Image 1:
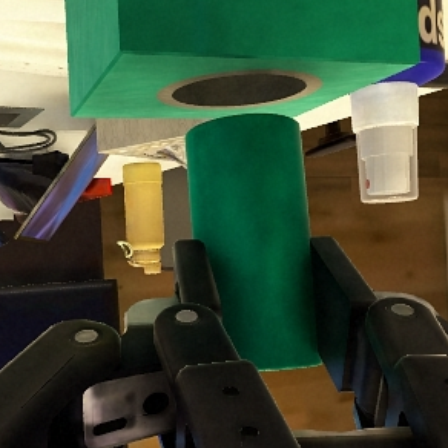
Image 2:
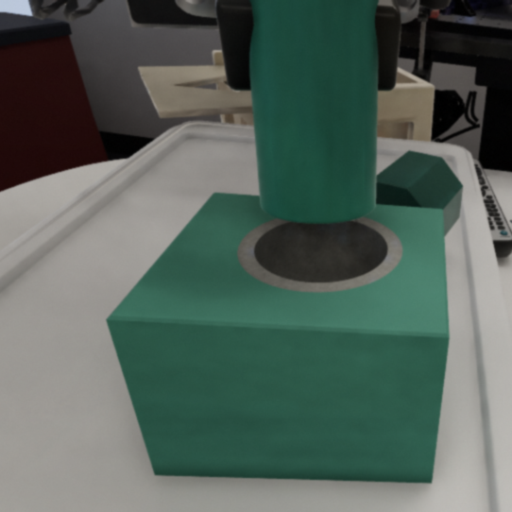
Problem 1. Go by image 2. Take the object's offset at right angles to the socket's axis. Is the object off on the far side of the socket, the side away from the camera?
Yes
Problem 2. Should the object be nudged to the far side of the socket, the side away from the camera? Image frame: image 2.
No
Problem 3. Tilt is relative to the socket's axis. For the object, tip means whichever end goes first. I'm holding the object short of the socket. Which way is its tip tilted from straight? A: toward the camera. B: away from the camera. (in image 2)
A
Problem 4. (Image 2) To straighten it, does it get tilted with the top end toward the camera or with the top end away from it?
Top toward
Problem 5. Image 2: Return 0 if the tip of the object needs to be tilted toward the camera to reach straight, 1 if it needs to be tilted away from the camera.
1
